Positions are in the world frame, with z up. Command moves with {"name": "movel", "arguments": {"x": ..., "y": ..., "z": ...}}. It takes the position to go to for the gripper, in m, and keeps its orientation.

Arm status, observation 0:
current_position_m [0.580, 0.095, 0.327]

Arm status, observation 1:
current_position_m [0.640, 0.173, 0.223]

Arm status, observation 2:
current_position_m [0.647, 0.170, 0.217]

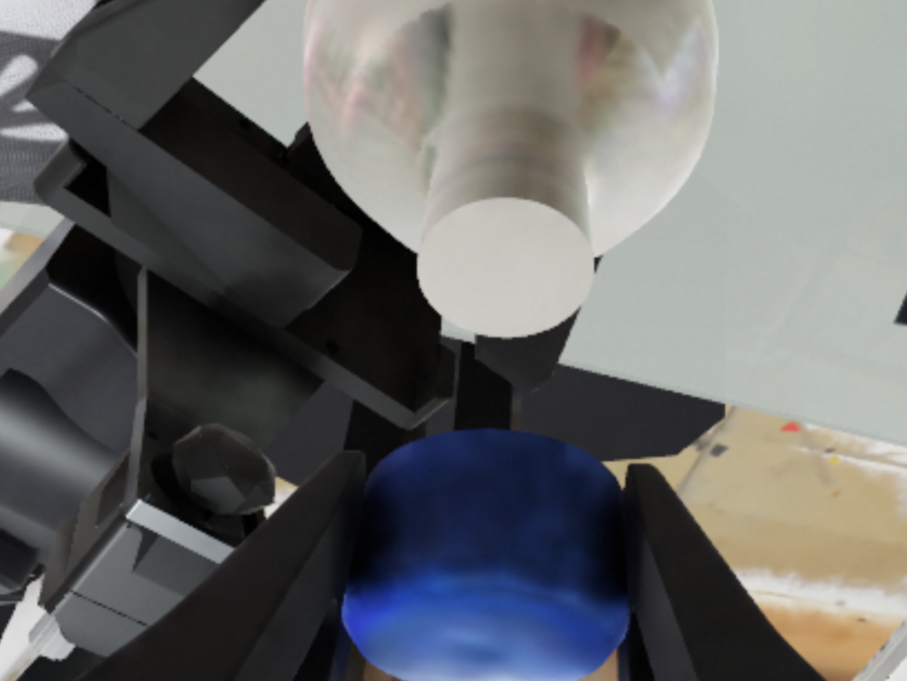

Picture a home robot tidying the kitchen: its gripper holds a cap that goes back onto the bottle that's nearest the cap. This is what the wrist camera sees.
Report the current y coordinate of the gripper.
0.170 m
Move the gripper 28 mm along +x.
{"name": "movel", "arguments": {"x": 0.675, "y": 0.170, "z": 0.217}}
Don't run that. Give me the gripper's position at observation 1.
[0.640, 0.173, 0.223]
